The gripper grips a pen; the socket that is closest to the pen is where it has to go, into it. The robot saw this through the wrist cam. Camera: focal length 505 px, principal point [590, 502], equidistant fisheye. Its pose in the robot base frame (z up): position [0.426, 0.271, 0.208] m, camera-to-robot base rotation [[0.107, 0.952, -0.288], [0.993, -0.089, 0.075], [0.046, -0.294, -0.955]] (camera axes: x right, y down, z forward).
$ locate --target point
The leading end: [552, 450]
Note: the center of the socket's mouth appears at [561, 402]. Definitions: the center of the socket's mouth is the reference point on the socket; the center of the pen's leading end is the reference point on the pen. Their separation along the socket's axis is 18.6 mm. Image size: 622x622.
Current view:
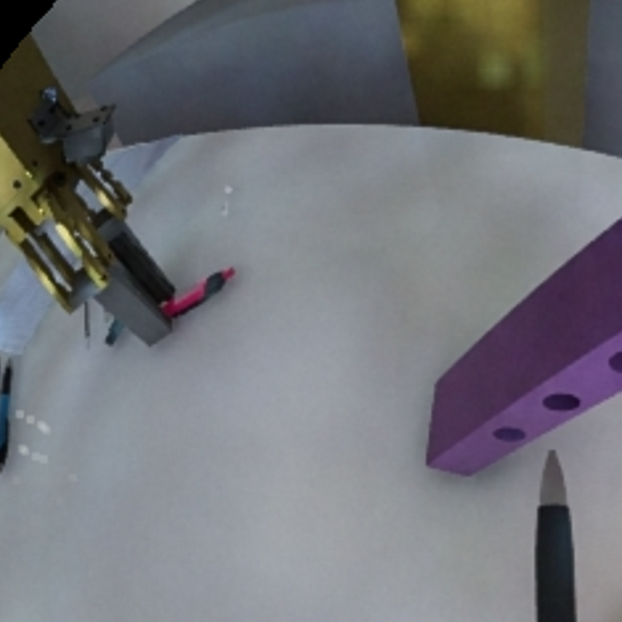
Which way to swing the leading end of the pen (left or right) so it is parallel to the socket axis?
Right
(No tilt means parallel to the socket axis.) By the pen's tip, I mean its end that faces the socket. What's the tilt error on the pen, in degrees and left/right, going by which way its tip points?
2° left
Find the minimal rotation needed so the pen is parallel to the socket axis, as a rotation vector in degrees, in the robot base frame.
[0, 0, -2]
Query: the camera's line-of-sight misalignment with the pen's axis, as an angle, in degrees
67
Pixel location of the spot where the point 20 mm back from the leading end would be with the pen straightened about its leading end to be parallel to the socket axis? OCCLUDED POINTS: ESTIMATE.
[551, 517]
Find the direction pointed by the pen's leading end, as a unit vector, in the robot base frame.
[-1.00, 0.07, -0.01]
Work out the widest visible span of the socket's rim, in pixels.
38
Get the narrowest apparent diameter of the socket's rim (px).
18
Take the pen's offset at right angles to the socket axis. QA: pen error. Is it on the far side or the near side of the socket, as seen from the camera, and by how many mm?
Near side, 5.0 mm
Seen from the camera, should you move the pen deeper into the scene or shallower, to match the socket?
Deeper
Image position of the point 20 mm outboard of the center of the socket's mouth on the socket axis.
[560, 461]
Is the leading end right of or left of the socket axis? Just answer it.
Left
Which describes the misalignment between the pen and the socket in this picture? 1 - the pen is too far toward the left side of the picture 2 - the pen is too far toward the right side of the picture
1
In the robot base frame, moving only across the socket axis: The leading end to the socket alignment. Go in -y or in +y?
+y
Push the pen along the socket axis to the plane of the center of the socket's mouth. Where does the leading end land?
[553, 394]
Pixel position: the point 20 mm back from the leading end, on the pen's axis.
[553, 517]
